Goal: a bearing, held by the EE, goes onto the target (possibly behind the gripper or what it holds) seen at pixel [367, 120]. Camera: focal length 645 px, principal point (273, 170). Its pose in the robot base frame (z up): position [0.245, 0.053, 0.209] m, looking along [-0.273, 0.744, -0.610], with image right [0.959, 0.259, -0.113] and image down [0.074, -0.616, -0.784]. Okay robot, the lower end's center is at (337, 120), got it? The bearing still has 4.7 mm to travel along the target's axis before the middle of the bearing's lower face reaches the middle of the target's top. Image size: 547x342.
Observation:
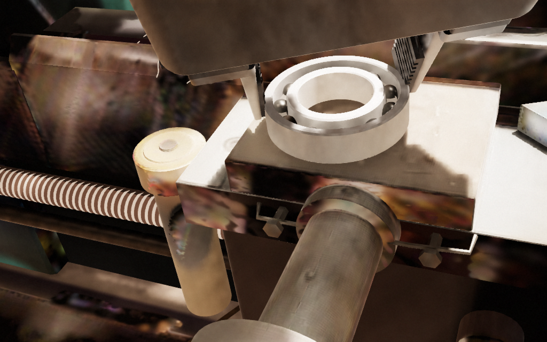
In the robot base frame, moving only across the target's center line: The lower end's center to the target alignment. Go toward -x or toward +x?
+x
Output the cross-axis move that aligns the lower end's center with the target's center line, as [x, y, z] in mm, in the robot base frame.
[13.9, 8.3, 0.0]
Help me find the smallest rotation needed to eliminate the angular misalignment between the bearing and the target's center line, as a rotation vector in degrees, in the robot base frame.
[-1, 0, 0]
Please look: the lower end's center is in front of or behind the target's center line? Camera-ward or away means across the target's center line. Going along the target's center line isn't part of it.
in front
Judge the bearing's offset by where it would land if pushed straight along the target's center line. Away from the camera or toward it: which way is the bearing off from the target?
toward
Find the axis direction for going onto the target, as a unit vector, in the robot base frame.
[0.00, 0.00, -1.00]
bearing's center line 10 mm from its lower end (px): (336, 103)
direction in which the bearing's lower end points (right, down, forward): [0.12, 0.77, 0.63]
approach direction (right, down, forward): [0.11, 0.78, 0.61]
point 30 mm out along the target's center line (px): (366, 68)
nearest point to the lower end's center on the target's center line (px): (367, 112)
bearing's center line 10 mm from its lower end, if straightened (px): (336, 103)
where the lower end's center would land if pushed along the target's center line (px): (337, 128)
